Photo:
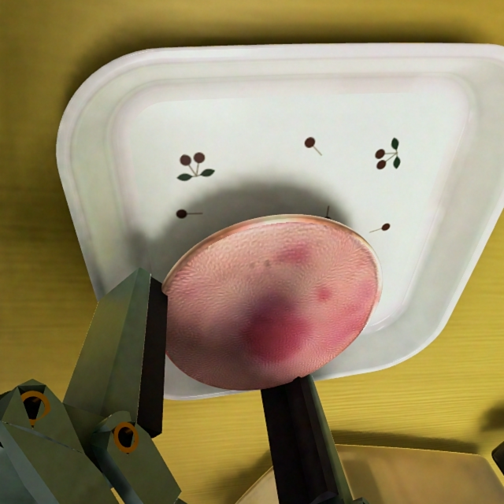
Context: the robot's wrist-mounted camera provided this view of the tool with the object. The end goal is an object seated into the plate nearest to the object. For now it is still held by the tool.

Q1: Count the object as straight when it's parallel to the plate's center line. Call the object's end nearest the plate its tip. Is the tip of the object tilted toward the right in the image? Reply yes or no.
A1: no
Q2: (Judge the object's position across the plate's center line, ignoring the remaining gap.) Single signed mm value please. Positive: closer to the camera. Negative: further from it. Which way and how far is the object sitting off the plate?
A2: -7.8
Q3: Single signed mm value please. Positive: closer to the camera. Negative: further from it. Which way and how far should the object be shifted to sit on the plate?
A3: 7.8
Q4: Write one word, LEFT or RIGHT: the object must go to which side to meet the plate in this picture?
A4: RIGHT
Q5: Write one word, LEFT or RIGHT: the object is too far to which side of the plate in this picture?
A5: LEFT
